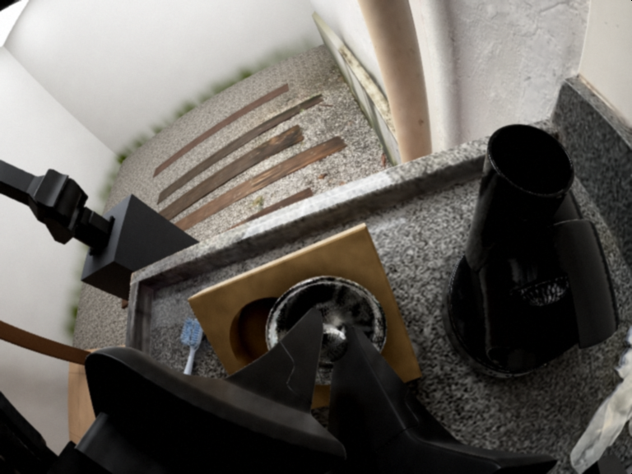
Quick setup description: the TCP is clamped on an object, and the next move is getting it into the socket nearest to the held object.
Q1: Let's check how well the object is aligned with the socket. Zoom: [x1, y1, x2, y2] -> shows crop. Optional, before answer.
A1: [180, 114, 540, 474]
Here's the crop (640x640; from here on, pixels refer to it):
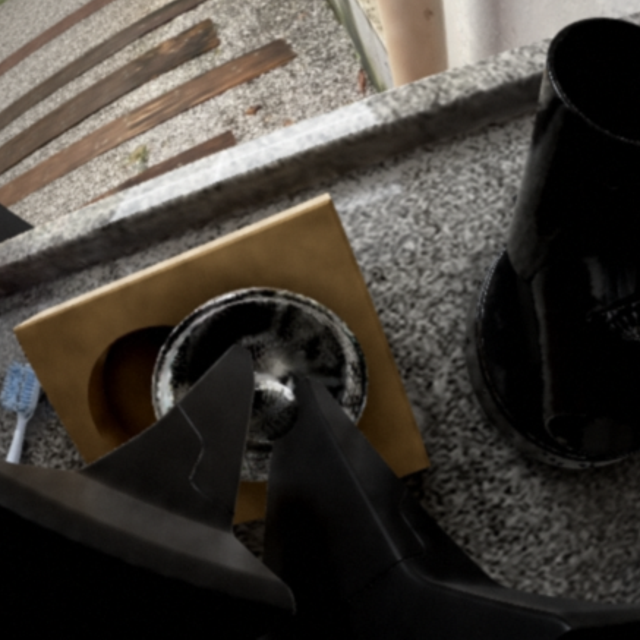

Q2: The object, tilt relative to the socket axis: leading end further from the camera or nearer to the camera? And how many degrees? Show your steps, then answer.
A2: Leading end at [258, 379]
10 mm back along its center line: [262, 400]
If it were straight, that would be at [254, 401]
The difference has a component of 3.3 px nearer to the camera
At about 4.33 px/mm, that's 3.3 / 4.33 = 0.8 mm
Its back end leans asin(0.8 / 10) = 5° that way, so its leading end points further from the camera
Final answer: 5° further

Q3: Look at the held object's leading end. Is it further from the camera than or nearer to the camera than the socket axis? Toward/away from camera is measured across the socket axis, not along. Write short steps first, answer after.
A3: Leading end at [258, 379], socket at [175, 413]
Gap along the axis ≈ 4.9 mm
Pushed straight in, it lands at [260, 370]
Its miss has a component of 70.4 px nearer to the camera
Scale that way ≈ 3.62 px/mm
Offset = 70.4 / 3.62 = 19.4 mm
Final answer: Nearer

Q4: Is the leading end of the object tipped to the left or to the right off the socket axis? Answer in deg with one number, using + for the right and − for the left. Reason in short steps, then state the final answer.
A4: Leading end at [258, 379]
10 mm back along its center line: [262, 400]
If it were straight, that would be at [254, 401]
The difference has a component of 7.6 px to the right
At about 5.0 px/mm, that's 7.6 / 5.0 = 1.5 mm
Its back end leans asin(1.5 / 10) = 9° that way, so its leading end points to the left
Final answer: -9

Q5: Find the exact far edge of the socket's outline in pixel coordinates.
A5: [153, 479]

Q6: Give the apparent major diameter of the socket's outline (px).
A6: 190

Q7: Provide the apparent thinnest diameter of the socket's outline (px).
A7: 154

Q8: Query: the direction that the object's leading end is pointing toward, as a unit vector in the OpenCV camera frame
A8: [-0.04, -0.10, 0.99]
